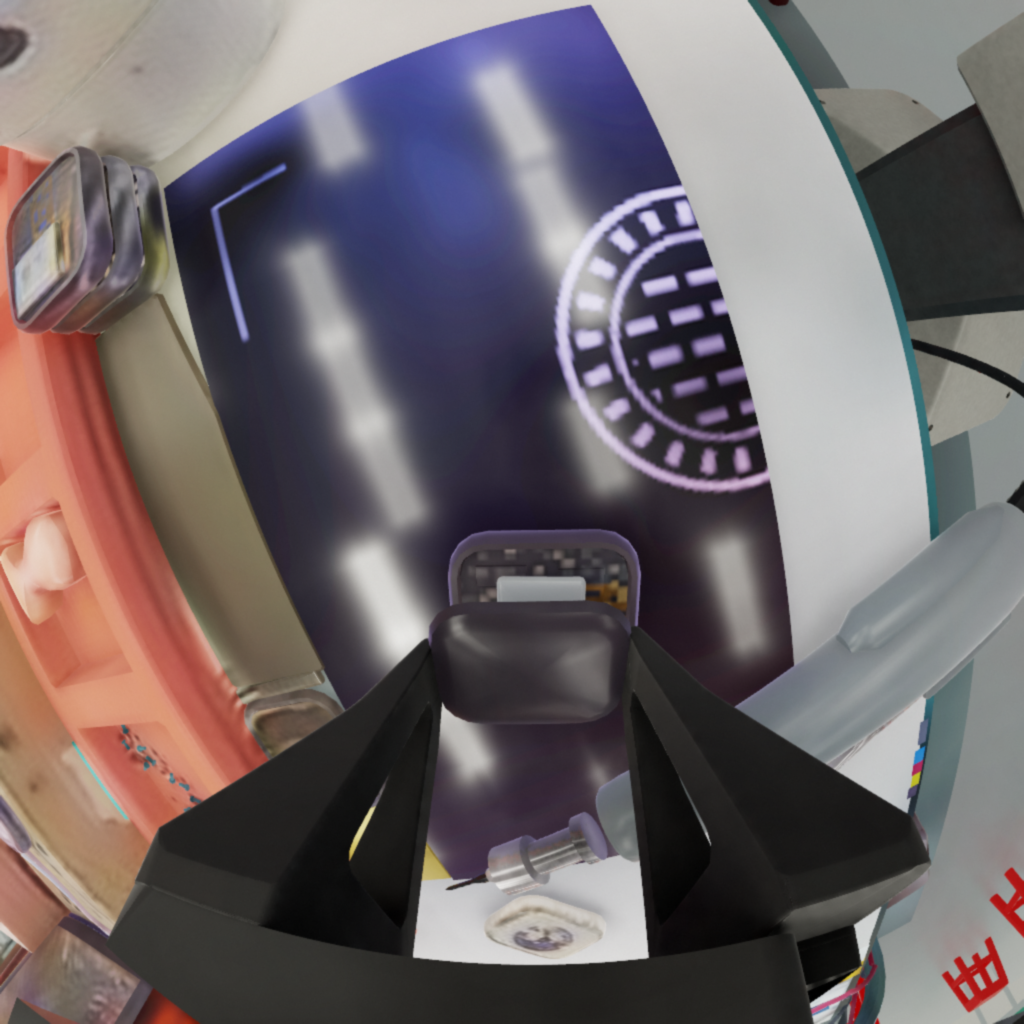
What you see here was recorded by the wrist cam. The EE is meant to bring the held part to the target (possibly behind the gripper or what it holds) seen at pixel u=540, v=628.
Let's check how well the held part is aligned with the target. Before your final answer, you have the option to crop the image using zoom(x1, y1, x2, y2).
zoom(410, 480, 750, 820)
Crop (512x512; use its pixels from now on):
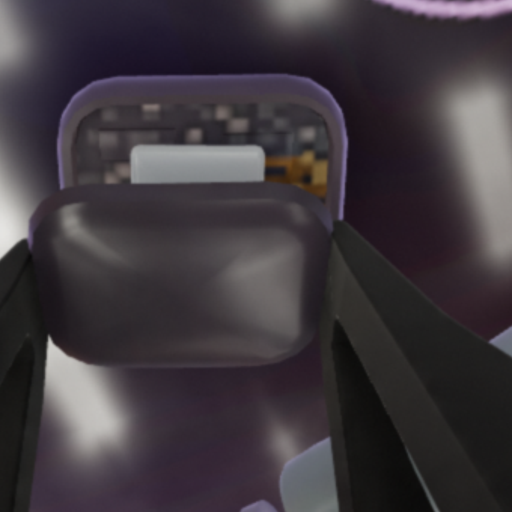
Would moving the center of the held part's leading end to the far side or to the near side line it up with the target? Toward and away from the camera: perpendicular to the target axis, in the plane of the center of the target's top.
Near side
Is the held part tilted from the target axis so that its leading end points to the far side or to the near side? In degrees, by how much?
Near side, 13°
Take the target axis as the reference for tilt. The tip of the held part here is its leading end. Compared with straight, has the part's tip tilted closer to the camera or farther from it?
Closer to the camera.
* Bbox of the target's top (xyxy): [128, 150, 266, 290]
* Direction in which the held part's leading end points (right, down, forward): [0.03, -0.45, 0.89]
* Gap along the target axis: 7.9 mm
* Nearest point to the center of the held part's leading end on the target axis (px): (196, 248)
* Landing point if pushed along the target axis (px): (182, 251)
